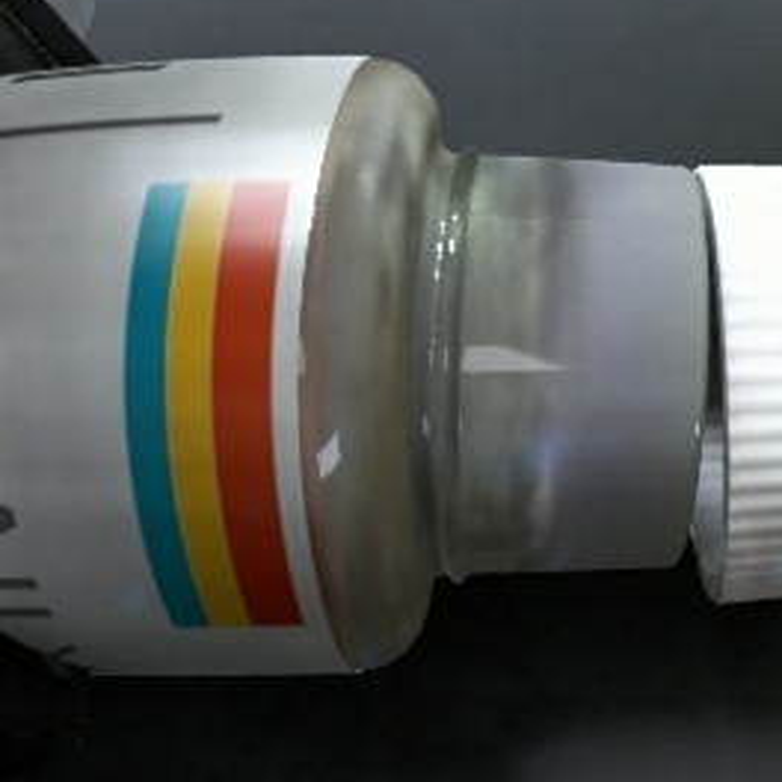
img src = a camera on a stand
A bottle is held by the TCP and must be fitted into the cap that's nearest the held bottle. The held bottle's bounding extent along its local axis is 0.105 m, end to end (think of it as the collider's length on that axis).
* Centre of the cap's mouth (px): (695, 385)
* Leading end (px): (665, 366)
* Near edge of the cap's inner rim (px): (722, 387)
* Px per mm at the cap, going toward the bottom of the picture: 10.9
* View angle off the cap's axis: 83.4°
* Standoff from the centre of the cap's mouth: 3.0 mm
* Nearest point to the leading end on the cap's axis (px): (663, 387)
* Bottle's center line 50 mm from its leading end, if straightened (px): (136, 411)
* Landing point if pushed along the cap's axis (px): (699, 365)
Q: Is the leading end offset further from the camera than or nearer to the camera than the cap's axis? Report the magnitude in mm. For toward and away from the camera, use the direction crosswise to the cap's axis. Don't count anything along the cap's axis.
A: Hard to tell from this view: probably between 7.0 mm nearer and 4.0 mm further. A closer look or another angle would help.
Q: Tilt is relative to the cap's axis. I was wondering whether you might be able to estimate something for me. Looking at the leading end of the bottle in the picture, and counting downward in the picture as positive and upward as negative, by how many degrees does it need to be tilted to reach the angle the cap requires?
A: -4.1°
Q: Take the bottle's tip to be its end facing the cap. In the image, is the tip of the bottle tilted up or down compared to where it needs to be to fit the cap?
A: down
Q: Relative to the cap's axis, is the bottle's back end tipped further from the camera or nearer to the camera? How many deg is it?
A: Nearer, 5.1°
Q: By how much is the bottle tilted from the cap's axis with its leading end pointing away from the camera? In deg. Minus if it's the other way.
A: +5.1
